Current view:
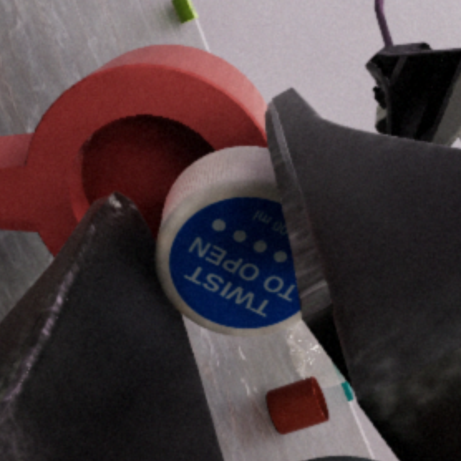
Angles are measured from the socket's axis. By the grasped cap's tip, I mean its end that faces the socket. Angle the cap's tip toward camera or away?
away
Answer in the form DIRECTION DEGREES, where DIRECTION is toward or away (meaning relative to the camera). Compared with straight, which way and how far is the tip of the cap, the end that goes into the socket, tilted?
toward 3.1
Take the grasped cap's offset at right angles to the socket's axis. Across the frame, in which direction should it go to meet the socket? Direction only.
left
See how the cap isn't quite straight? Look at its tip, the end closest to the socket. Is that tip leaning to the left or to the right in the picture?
Left
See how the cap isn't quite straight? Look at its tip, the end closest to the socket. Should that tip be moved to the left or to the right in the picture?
Right
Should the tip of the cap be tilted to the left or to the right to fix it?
The tip should be tilted to the right.
